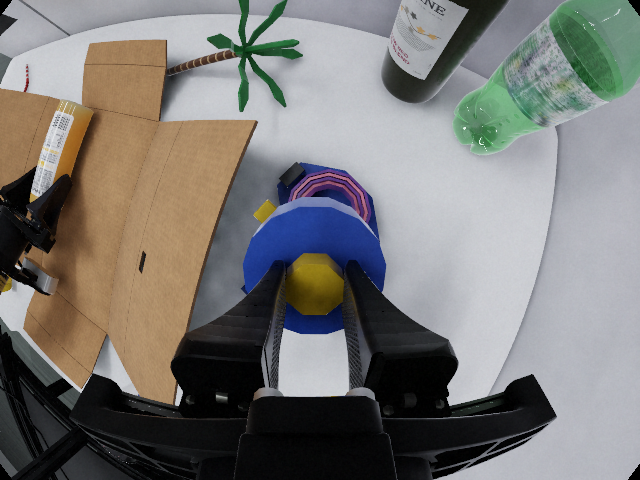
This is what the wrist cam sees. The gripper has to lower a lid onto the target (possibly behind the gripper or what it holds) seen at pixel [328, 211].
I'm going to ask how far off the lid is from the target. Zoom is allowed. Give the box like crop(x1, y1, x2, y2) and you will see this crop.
crop(160, 100, 460, 400)
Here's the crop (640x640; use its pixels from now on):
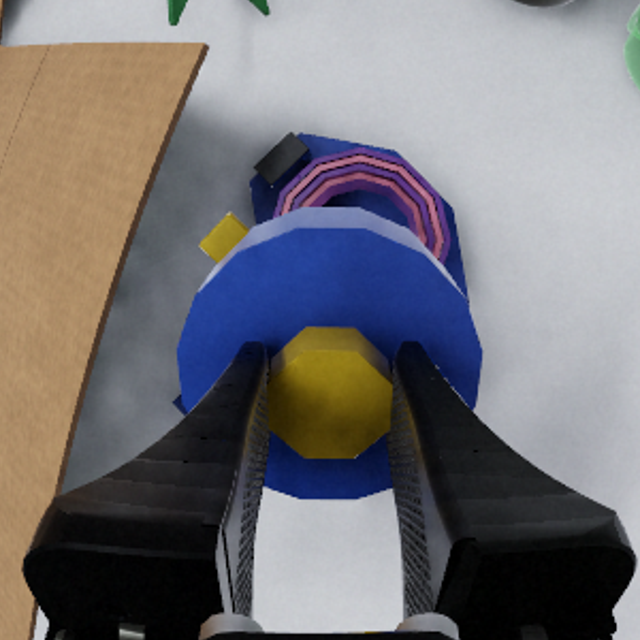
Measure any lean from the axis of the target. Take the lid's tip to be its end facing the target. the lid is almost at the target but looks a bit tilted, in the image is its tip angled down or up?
its tip is angled up.
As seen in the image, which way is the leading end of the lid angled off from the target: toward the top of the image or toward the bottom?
top
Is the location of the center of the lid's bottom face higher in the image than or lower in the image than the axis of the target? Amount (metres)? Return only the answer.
Lower, 0.0292 m
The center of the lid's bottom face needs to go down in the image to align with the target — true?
No
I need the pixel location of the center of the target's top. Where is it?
(359, 237)
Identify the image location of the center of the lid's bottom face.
(329, 336)
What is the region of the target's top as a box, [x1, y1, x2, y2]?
[268, 148, 449, 328]
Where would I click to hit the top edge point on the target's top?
(358, 147)
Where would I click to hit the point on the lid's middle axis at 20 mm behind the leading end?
(329, 367)
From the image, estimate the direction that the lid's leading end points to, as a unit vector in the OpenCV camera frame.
[-0.02, -0.32, 0.95]
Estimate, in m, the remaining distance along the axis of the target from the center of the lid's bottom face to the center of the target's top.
Can't tell exactly from nearly end-on: probably 0.0260 to 0.0470 m. A side view would settle it.
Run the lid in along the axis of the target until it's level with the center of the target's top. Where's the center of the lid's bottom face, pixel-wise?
(335, 323)
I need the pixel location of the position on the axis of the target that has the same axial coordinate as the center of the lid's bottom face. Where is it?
(359, 227)
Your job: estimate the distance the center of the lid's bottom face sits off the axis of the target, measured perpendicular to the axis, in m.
0.0303 m
